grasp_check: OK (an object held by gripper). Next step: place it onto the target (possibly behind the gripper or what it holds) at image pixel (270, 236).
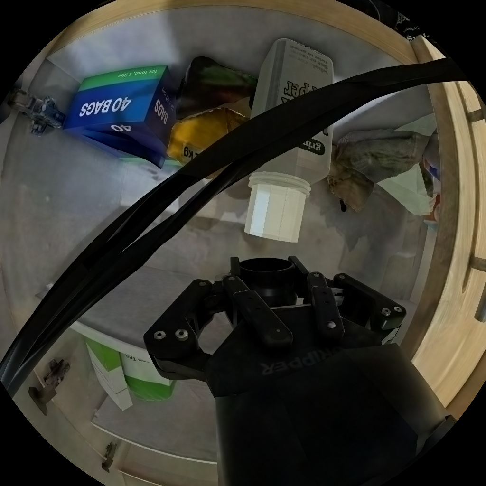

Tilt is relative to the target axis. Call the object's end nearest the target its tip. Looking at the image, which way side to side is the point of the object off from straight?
Left
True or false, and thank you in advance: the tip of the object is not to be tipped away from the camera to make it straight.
False
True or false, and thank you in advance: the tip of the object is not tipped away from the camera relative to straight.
True
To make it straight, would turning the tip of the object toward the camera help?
No
